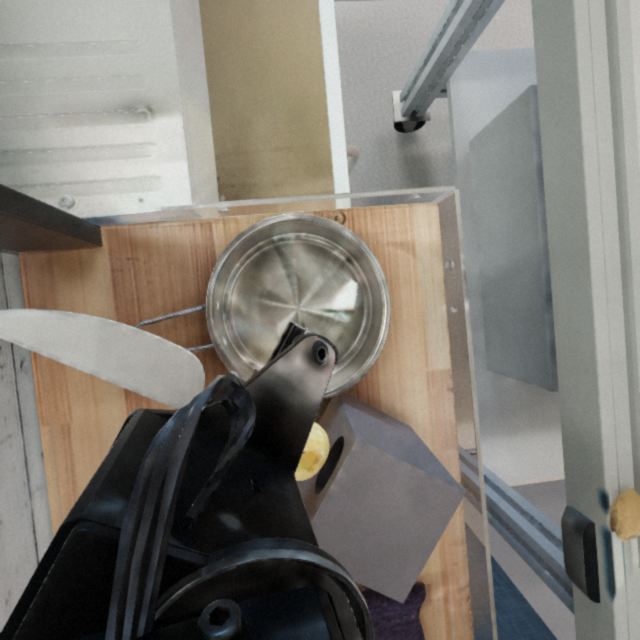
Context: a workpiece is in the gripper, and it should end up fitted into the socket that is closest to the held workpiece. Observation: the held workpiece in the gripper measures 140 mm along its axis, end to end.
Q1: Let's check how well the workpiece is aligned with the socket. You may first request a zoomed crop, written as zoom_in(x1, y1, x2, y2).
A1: zoom_in(110, 300, 370, 560)
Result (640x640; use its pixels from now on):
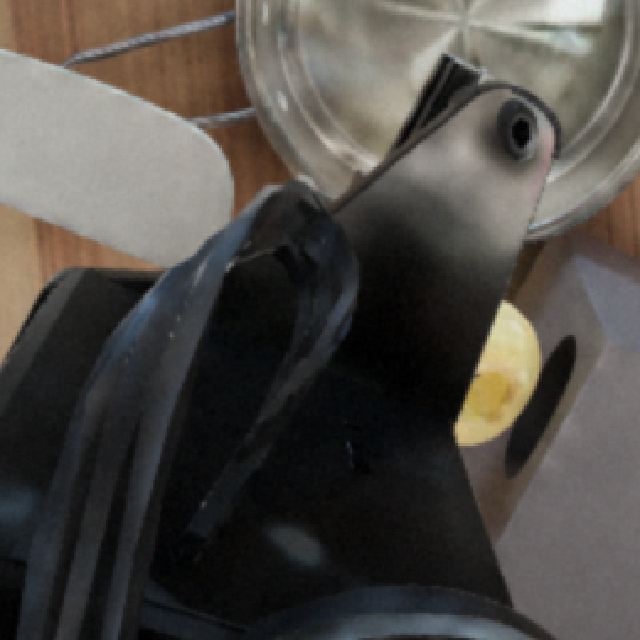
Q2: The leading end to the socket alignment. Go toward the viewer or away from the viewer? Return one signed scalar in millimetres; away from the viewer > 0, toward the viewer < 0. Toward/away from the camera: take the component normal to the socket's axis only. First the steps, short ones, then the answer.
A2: Leading end at (527, 395), socket at (539, 405)
Gap along the axis ≈ 3.0 mm
Pushed straight in, it lands at (541, 402)
Its miss has a component of 0.6 px toward the viewer
Scale that way ≈ 1.57 px/mm
Offset = 0.6 / 1.57 = 0.4 mm
Answer: 0.4
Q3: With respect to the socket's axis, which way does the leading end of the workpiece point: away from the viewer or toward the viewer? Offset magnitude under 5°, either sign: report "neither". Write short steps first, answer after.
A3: If it were straight, the workpiece would be seen about 75° from end-on
It's seen about 68° from end-on
Its rear end leans 75 - 68 = 7° toward the viewer, so its leading end points away from the viewer
Answer: Away
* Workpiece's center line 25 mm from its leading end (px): (405, 336)
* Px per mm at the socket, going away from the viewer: 1.6
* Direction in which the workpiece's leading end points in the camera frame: [0.85, 0.49, 0.21]
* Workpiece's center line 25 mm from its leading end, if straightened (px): (403, 334)
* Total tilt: 7°
